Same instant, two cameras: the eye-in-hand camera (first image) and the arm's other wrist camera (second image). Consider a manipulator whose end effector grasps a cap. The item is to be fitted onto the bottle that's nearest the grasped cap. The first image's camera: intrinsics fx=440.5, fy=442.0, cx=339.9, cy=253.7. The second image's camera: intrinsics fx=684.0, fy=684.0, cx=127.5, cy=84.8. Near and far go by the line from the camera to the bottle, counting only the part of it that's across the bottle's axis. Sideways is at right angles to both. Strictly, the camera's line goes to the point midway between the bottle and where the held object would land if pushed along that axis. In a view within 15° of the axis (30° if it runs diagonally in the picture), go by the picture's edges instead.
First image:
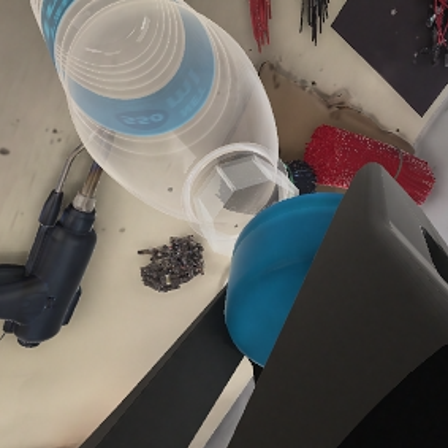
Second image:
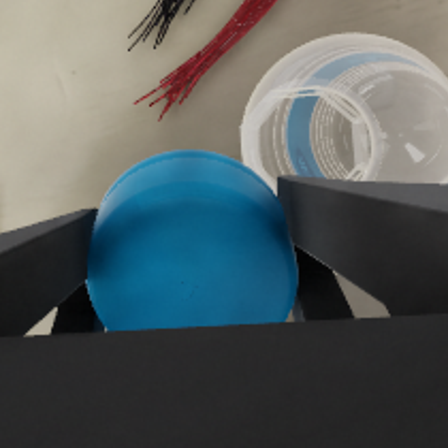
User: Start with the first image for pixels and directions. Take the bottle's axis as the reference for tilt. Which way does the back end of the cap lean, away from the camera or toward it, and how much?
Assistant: Toward the camera, 13 degrees.
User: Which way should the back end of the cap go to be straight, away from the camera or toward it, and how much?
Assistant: Away from the camera, 13 degrees.
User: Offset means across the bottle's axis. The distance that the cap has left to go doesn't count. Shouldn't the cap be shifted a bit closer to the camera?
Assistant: No
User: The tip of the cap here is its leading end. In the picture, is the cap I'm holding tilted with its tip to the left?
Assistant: No
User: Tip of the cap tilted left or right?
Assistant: Right
